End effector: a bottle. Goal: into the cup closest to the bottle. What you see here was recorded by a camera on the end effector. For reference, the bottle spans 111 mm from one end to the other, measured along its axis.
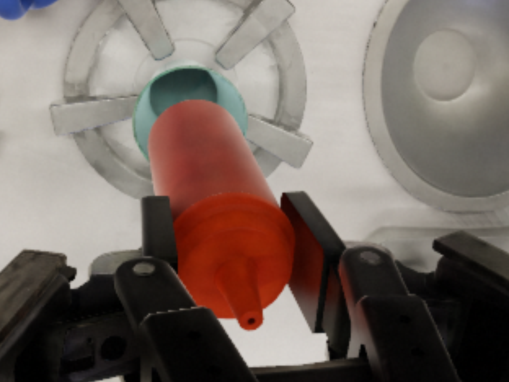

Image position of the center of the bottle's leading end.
(194, 143)

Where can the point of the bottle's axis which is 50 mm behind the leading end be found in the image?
(213, 201)

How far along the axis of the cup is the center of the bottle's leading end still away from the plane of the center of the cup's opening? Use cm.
Hard to tell when looking along the axis: probably 2.6 to 5.4 cm. A look from the side would settle it.

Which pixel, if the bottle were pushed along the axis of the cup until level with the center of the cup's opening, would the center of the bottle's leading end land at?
(189, 123)

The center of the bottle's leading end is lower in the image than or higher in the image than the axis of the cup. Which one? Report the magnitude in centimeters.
0.0 cm

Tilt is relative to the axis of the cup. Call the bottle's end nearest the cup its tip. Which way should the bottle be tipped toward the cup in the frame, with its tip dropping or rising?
dropping

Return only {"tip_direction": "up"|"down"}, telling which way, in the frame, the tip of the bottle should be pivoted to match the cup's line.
{"tip_direction": "down"}

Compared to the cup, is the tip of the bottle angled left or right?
Left.

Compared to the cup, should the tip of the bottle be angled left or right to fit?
Right.

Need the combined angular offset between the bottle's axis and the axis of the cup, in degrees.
6 degrees

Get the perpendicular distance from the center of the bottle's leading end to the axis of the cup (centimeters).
0.0 cm
